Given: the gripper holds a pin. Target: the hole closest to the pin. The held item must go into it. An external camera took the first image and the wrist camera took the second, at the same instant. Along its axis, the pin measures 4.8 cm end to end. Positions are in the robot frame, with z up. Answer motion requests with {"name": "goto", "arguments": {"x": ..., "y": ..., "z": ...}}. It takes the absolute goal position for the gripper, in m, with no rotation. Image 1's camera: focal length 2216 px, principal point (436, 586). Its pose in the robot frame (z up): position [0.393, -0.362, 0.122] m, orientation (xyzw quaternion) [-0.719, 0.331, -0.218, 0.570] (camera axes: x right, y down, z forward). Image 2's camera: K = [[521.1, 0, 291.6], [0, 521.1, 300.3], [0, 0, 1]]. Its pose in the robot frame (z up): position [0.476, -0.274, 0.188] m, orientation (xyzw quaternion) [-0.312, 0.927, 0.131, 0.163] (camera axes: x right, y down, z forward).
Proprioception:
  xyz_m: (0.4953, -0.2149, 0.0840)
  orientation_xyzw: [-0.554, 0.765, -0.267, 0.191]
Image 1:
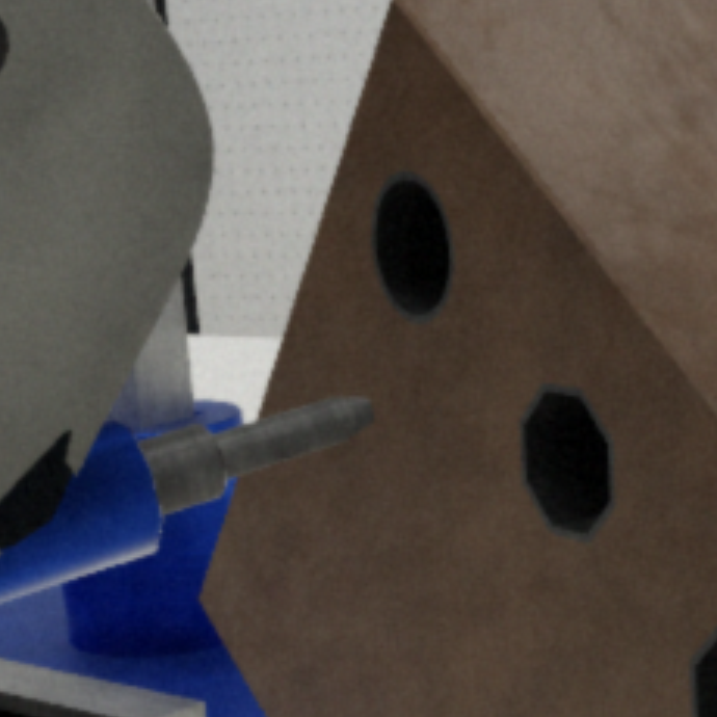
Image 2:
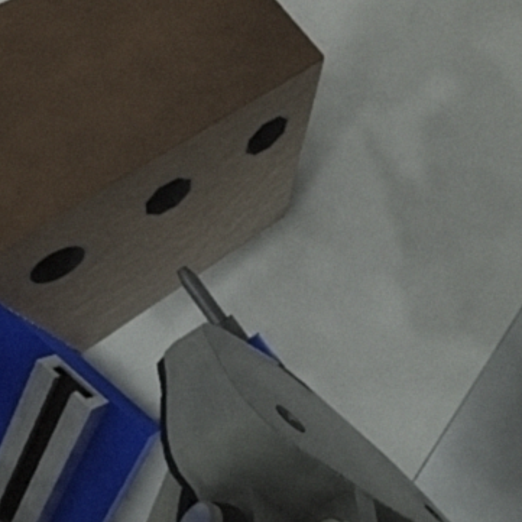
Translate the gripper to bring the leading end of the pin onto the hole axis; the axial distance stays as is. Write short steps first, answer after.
Now at (0.4953, -0.2149, 0.0840)
Move by (-0.0012, -0.0050, -0.0068)
x: 0.4953 - 0.0012 = 0.4941
y: -0.2149 - 0.0050 = -0.2199
z: 0.0840 - 0.0068 = 0.0772
Answer: {"name": "goto", "arguments": {"x": 0.4941, "y": -0.2199, "z": 0.0772}}
